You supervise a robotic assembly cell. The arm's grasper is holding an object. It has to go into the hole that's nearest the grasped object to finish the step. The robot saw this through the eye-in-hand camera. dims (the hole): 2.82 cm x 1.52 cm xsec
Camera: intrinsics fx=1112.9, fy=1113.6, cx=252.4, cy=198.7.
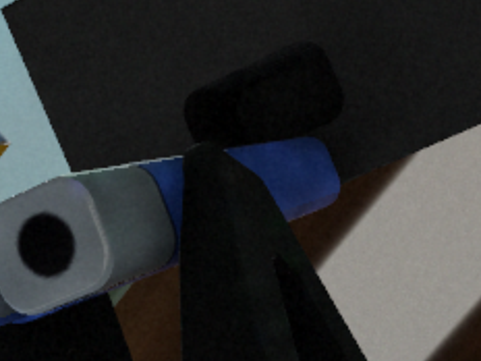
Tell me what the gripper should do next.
Tilt the object's tail end 5° to the right, pivoting on its leading end. Move the object 3.7 mm to the left and 14.0 mm toward the top of the picture. Then guide it straight in.
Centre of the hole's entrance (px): (262, 105)
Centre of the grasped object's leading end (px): (267, 191)
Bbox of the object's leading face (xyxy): [190, 129, 348, 250]
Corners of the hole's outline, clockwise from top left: (175, 99), (316, 32), (351, 112), (209, 176)
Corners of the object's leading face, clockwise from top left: (190, 185), (320, 129), (348, 197), (216, 250)
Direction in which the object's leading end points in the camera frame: [0.33, -0.10, 0.94]
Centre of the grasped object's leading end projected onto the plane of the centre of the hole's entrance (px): (282, 185)
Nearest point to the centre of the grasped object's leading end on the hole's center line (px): (245, 107)
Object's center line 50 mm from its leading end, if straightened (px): (173, 230)
